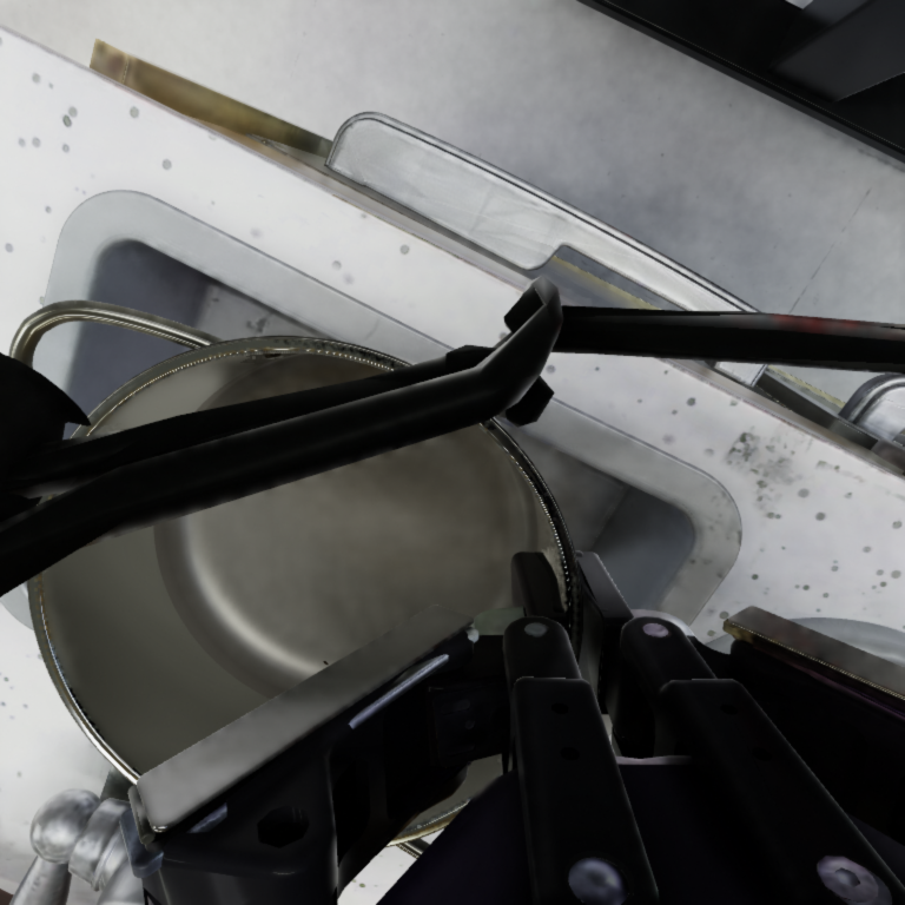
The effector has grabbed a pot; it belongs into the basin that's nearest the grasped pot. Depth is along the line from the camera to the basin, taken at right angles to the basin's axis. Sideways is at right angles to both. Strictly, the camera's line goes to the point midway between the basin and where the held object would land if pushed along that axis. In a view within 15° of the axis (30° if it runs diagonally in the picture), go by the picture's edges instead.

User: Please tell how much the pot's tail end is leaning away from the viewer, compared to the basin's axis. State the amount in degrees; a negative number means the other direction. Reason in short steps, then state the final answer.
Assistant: If it were straight, the pot would be seen about 30° from end-on
It's seen about 24° from end-on
Its tail end leans 30 - 24 = 6° toward the viewer, so its leading end points away from the viewer
So: -6

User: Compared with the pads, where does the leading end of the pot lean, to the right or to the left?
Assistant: right

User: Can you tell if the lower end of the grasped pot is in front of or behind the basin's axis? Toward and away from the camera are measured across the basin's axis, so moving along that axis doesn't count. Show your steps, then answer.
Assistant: Leading end at (355, 529), basin at (328, 562)
Gap along the axis ≈ 25.3 mm
Pushed straight in, it lands at (374, 498)
Its miss has a component of 78.5 px toward the viewer
Scale that way ≈ 2.39 px/mm
Offset = 78.5 / 2.39 = 32.8 mm
So: in front

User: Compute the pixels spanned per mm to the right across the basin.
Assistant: 2.7

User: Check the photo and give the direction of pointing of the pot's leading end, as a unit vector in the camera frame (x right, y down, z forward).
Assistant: [0.08, -0.24, 0.97]

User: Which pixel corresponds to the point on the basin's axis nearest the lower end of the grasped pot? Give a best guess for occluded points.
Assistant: (306, 598)
